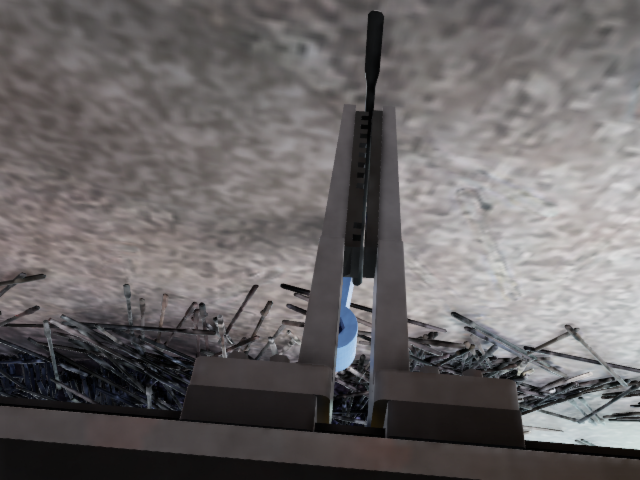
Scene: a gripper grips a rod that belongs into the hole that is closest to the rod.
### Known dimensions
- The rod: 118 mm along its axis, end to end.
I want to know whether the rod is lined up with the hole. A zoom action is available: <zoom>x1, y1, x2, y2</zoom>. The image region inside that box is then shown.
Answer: <zoom>300, 250, 410, 360</zoom>
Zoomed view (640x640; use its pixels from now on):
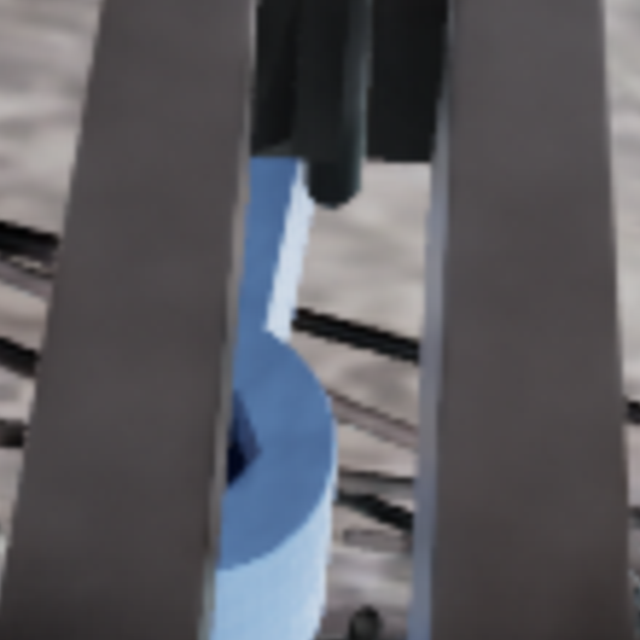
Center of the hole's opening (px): (194, 439)
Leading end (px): (329, 199)
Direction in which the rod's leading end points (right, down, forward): [0.00, 0.65, 0.76]
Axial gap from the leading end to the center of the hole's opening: 22.0 mm
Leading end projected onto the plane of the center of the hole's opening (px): (320, 323)

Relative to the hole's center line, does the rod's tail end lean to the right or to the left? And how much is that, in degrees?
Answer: Hard to tell from this view: somewhere between 55.0° left and 10.0° right. A closer look or another angle would help.

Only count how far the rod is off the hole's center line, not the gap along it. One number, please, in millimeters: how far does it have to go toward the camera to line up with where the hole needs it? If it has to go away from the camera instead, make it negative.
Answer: +9.4 mm

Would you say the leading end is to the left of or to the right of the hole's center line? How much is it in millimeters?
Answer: Right, 8.8 mm

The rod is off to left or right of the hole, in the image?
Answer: Right

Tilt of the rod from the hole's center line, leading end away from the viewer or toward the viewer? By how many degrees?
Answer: Hard to tell from this view: somewhere between 46.0° toward and 20.0° away. A closer look or another angle would help.
